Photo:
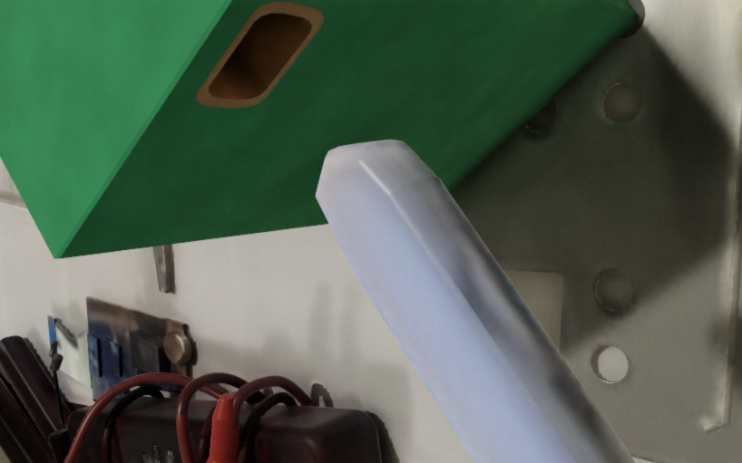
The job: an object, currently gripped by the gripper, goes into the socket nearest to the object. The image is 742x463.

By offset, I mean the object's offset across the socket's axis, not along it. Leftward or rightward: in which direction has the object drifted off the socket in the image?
Rightward

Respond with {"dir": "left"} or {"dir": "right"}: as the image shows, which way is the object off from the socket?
{"dir": "right"}

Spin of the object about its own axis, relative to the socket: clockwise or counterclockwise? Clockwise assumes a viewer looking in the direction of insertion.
counterclockwise

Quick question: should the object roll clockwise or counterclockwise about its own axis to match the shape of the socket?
clockwise
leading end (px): (342, 150)
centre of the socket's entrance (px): (260, 59)
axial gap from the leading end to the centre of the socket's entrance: 16 mm
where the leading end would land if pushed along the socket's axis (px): (275, 48)
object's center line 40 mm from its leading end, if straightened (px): (534, 446)
